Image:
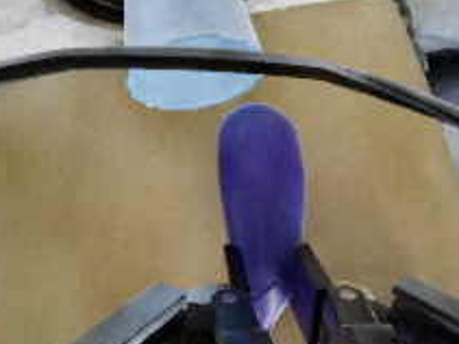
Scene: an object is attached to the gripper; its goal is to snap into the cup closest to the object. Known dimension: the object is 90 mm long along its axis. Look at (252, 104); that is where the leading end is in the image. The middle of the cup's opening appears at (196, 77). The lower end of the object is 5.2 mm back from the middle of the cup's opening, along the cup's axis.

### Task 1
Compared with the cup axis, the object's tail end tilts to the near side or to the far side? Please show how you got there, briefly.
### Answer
If it were straight, the object would be seen about 64° from end-on
It's seen about 74° from end-on
Its tail end leans 74 - 64 = 10° to the far side, so its leading end points to the near side
=> Far side
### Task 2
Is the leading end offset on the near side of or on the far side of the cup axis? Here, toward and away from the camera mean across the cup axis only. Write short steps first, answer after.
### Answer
Leading end at (252, 104), cup at (196, 77)
Gap along the axis ≈ 5.2 mm
Pushed straight in, it lands at (250, 92)
Its miss has a component of 25.2 px to the far side
Scale that way ≈ 1.35 px/mm
Offset = 25.2 / 1.35 = 18.7 mm
=> Far side
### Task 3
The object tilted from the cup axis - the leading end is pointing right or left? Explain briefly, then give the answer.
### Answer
Leading end at (252, 104)
50 mm back along its center line: (265, 238)
If it were straight, that would be at (280, 234)
The difference has a component of 14.8 px left
At about 2.83 px/mm, that's 14.8 / 2.83 = 5.2 mm
Its tail end leans asin(5.2 / 50) = 6° that way, so its leading end points right
=> Right
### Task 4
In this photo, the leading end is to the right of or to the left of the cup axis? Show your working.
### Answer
Leading end at (252, 104), cup at (196, 77)
Gap along the axis ≈ 5.2 mm
Pushed straight in, it lands at (250, 92)
Its miss has a component of 49.0 px right
Scale that way ≈ 2.8 px/mm
Offset = 49.0 / 2.8 = 17.5 mm
=> Right
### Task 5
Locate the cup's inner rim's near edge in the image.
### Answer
(184, 39)
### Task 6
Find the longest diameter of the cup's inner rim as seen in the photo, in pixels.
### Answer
136
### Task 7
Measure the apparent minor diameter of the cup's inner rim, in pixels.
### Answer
68
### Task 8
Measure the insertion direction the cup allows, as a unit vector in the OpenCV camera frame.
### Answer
[-0.15, -0.97, 0.18]
